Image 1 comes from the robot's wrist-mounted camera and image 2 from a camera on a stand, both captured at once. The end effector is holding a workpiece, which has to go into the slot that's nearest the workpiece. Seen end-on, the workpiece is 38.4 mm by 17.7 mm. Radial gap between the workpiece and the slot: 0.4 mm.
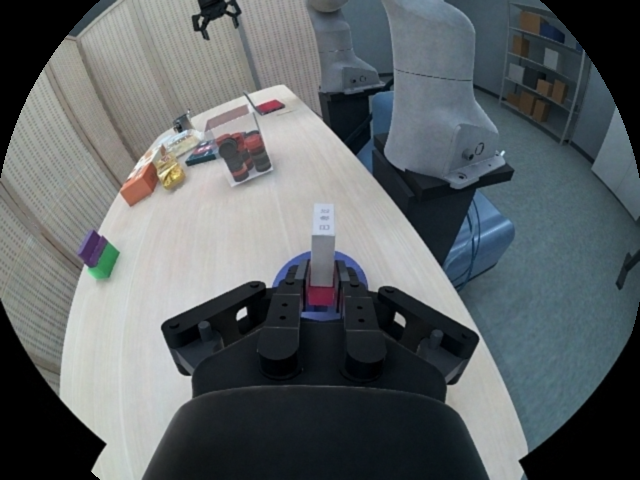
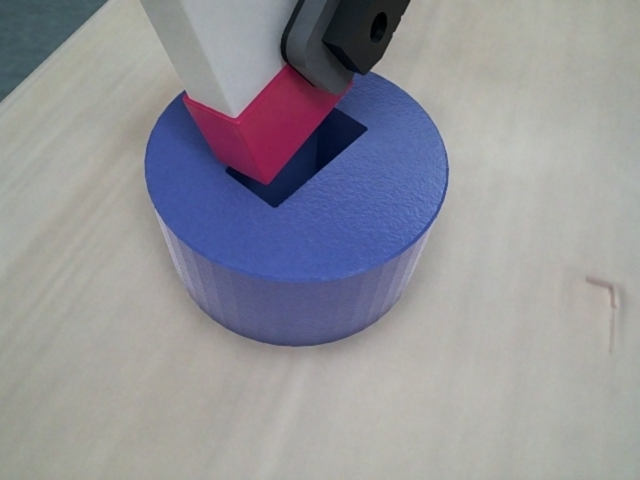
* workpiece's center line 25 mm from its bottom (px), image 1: (322, 263)
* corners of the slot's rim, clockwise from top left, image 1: (309, 269), (330, 269), (327, 312), (304, 311)
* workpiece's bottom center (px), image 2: (287, 121)

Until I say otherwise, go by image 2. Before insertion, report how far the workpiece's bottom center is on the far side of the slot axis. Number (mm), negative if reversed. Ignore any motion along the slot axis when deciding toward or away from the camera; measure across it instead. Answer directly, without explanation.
2.6
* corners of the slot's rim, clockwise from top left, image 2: (223, 170), (319, 97), (369, 128), (275, 209)
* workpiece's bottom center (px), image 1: (321, 285)
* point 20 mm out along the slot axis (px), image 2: (301, 90)
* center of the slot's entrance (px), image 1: (317, 289)
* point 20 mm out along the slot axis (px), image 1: (313, 278)
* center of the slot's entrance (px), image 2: (299, 148)

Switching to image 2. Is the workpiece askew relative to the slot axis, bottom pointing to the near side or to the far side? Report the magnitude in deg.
3° to the far side

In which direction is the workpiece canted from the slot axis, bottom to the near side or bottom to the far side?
far side
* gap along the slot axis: 7.6 mm

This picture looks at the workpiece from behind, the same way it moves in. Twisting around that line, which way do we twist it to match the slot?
Clockwise.

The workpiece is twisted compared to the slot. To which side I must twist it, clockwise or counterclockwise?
Clockwise
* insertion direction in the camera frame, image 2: [-0.06, 0.55, 0.83]
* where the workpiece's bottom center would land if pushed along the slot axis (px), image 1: (322, 289)
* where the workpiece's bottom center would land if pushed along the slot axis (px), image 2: (287, 141)
